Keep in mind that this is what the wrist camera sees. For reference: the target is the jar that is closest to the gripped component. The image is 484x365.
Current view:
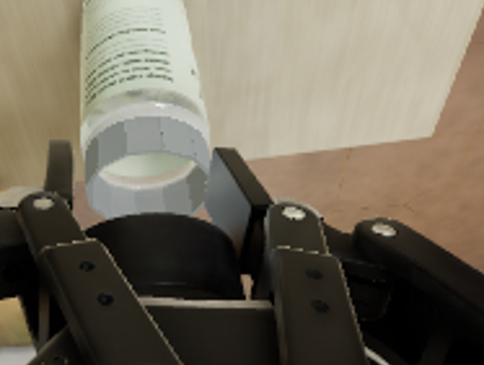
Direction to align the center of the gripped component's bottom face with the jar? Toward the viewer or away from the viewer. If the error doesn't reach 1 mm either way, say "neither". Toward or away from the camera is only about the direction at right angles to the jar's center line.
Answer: Away
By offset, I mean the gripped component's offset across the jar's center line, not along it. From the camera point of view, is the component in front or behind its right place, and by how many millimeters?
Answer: In front, 10.1 mm
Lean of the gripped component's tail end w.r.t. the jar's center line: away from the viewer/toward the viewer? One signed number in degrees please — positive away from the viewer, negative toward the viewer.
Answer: +0.3
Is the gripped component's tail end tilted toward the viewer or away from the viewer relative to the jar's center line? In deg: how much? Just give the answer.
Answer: Away, 0.3°
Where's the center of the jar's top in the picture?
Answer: [149, 191]
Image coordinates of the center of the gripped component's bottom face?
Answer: [146, 261]
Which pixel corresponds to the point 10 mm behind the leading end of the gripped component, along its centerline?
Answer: [150, 295]
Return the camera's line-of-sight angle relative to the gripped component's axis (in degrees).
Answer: 60.9°
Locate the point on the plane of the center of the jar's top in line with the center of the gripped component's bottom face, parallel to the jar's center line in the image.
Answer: [138, 173]
